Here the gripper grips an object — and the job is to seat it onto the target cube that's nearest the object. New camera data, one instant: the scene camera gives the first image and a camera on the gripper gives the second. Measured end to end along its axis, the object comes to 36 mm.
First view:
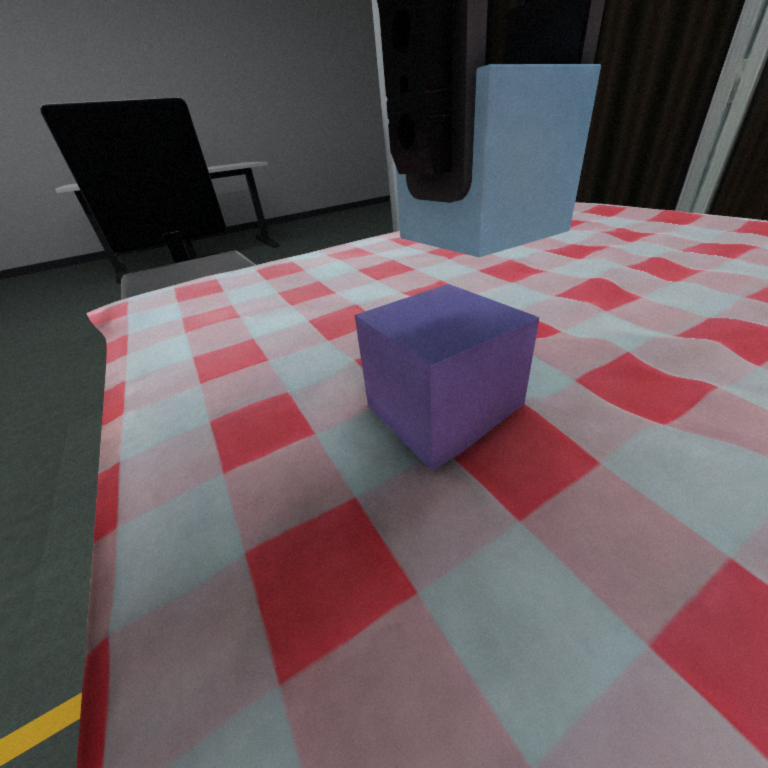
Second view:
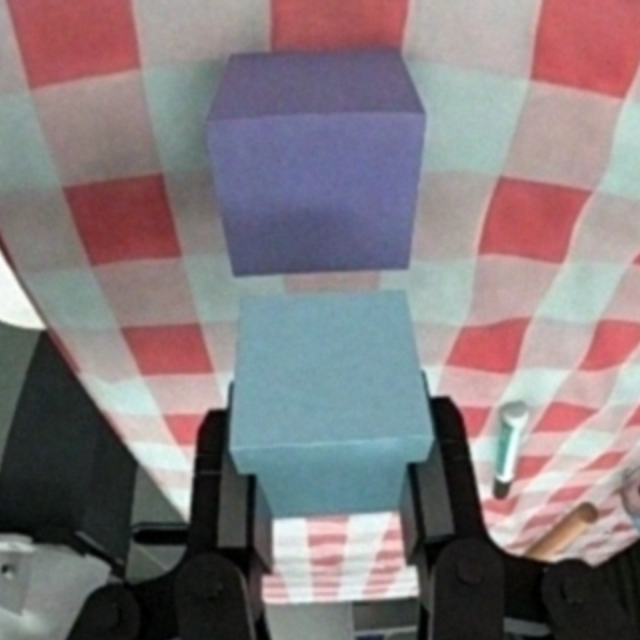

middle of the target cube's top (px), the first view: [441, 315]
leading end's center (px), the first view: [480, 235]
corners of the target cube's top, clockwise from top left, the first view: [352, 314], [449, 282], [541, 316], [429, 365]
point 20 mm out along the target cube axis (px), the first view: [441, 263]
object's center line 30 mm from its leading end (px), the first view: [487, 109]
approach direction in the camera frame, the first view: [0.09, 0.82, 0.57]
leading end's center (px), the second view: [325, 344]
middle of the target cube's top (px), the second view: [318, 203]
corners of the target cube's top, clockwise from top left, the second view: [201, 122], [429, 113], [409, 271], [232, 279]
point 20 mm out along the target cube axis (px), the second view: [319, 254]
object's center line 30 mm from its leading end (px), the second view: [332, 459]
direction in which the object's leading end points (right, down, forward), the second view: [-0.08, -0.82, 0.56]
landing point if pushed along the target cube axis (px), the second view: [321, 254]
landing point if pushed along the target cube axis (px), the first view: [474, 330]
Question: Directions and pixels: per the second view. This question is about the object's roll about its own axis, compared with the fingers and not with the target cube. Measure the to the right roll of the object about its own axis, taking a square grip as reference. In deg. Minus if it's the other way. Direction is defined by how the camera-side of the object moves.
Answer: +1
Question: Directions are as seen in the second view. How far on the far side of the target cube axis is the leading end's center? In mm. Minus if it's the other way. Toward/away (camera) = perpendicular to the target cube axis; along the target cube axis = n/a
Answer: +17.6
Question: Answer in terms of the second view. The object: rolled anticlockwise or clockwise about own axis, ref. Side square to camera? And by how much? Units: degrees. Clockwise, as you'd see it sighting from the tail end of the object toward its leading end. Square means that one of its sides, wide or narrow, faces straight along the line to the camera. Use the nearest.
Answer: clockwise, 1°
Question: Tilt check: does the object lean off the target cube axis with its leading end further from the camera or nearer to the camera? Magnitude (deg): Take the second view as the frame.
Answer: further, 1°
